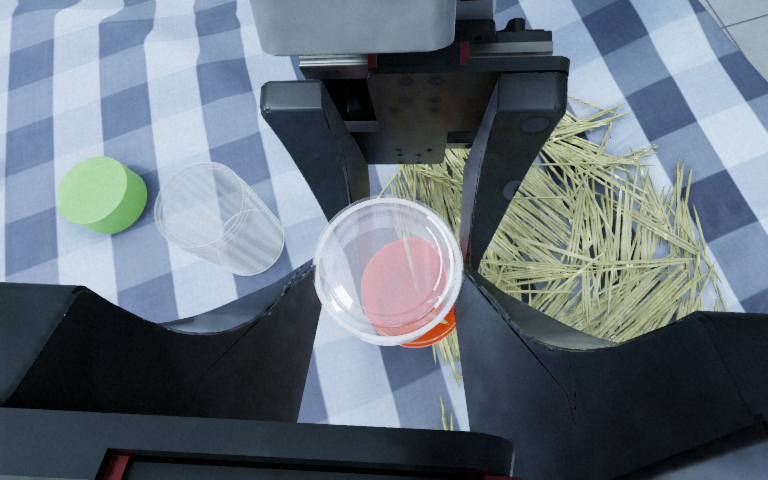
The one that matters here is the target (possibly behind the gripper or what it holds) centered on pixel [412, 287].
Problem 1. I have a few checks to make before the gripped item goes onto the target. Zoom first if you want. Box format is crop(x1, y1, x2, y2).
crop(230, 120, 530, 420)
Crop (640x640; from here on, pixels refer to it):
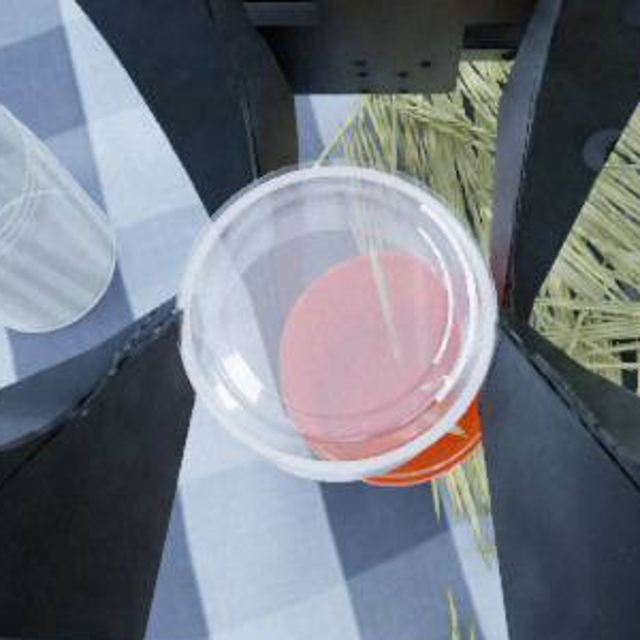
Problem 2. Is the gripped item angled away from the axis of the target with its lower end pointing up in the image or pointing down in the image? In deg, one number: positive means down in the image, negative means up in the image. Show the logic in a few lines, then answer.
Lower end at [337, 347]
30 mm back along its center line: [336, 307]
If it were straight, that would be at [319, 307]
The difference has a component of 0.4 px down in the image
At about 6.38 px/mm, that's 0.4 / 6.38 = 0.1 mm
Its top leans asin(0.1 / 30) = 0° that way
Answer: 0
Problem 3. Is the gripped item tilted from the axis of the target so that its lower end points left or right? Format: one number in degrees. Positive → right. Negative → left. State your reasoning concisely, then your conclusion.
Lower end at [337, 347]
30 mm back along its center line: [336, 307]
If it were straight, that would be at [319, 307]
The difference has a component of 16.7 px right
At about 6.54 px/mm, that's 16.7 / 6.54 = 2.6 mm
Its top leans asin(2.6 / 30) = 5° that way, so its lower end points left
Answer: -5
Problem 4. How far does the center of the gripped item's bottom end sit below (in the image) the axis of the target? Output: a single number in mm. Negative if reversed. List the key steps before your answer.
Lower end at [337, 347], target at [390, 358]
Gap along the axis ≈ 12.4 mm
Pushed straight on, it lands at [342, 360]
Its miss has a component of 1.5 px down in the image
Scale that way ≈ 5.02 px/mm
Offset = 1.5 / 5.02 = 0.3 mm
Answer: 0.3
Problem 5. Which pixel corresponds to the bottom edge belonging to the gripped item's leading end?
[337, 481]
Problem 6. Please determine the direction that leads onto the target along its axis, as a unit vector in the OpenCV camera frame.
[0.10, 0.30, 0.95]
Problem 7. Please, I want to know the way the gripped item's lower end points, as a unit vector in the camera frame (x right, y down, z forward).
[0.01, 0.30, 0.95]
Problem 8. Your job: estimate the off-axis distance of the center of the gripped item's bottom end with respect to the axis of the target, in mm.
9.4 mm
